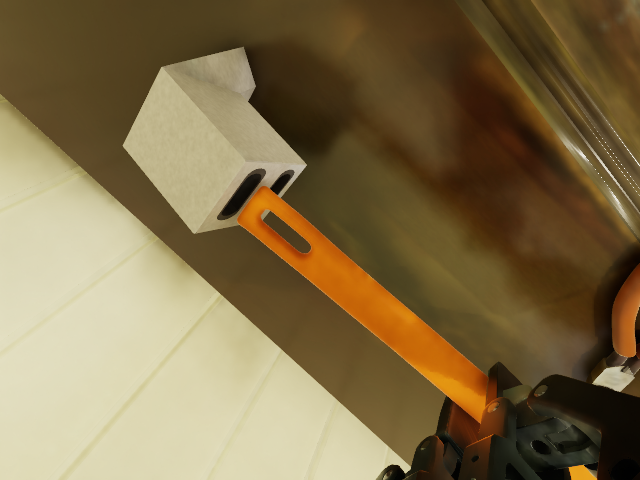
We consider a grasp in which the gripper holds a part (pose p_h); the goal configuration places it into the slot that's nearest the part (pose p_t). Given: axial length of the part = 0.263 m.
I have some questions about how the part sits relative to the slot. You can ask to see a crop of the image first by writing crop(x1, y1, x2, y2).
crop(160, 140, 400, 380)
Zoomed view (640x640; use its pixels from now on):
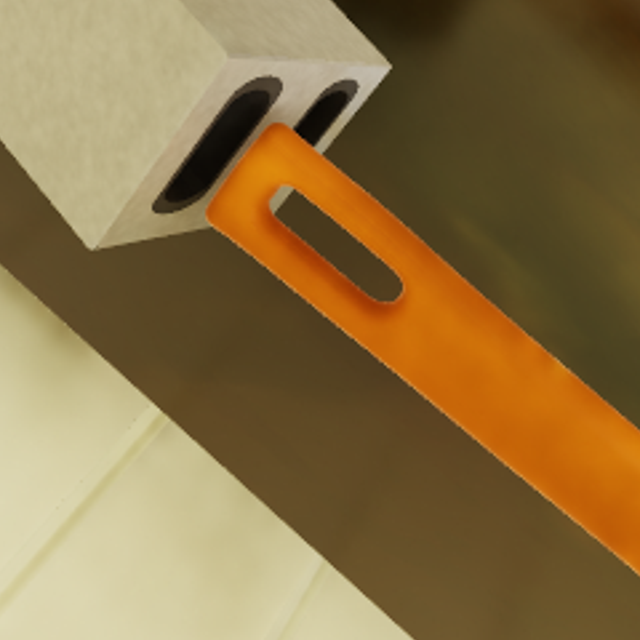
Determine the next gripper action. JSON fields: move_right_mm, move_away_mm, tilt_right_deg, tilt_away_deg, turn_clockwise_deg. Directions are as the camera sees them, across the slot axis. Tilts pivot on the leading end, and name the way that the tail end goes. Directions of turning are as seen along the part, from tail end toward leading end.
{"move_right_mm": -0.3, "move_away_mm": 0.3, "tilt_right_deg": -9, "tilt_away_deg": -15, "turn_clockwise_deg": 0}
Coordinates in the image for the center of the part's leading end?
[235, 165]
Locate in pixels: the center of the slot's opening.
[217, 147]
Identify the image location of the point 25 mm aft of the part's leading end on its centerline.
[357, 268]
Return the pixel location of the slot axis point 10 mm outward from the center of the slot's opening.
[257, 193]
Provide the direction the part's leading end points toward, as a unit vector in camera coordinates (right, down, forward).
[-0.76, -0.65, -0.09]
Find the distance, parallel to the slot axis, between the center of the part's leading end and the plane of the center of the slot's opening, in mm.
4 mm
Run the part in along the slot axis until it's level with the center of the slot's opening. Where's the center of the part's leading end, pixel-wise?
[218, 146]
